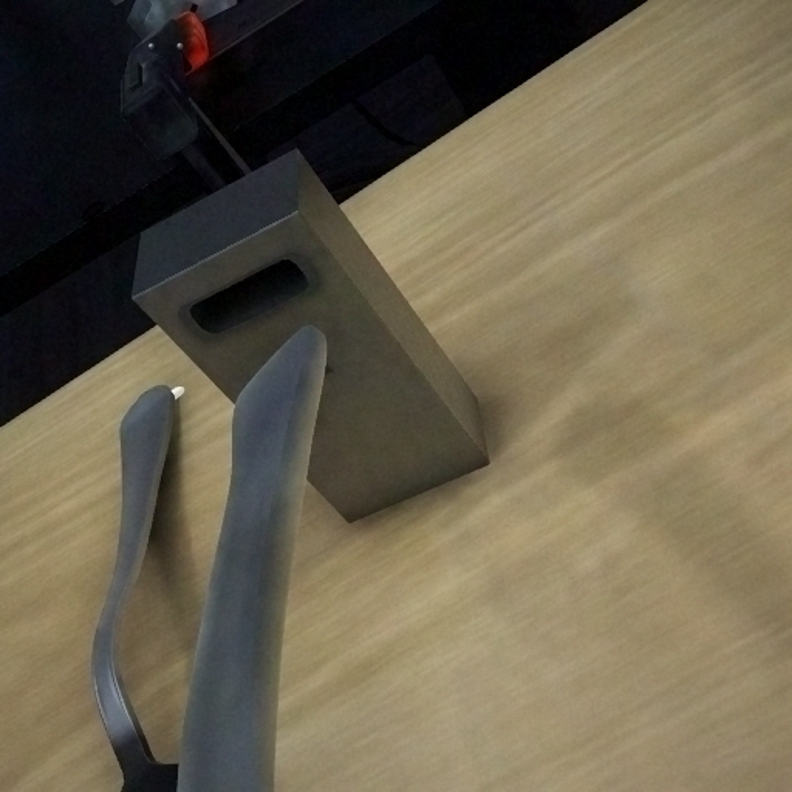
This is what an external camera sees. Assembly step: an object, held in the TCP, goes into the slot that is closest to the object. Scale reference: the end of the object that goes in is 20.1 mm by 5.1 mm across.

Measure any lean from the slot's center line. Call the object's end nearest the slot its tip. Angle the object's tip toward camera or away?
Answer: toward

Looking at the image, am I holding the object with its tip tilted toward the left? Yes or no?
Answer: No

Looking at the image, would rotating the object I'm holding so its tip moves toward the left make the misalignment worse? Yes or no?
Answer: No

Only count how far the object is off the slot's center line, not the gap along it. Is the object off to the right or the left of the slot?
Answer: It's off to the right.

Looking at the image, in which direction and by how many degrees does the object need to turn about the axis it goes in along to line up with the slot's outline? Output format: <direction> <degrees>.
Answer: clockwise 15.7

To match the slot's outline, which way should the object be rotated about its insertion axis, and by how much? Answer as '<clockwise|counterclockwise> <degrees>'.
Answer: clockwise 15.7
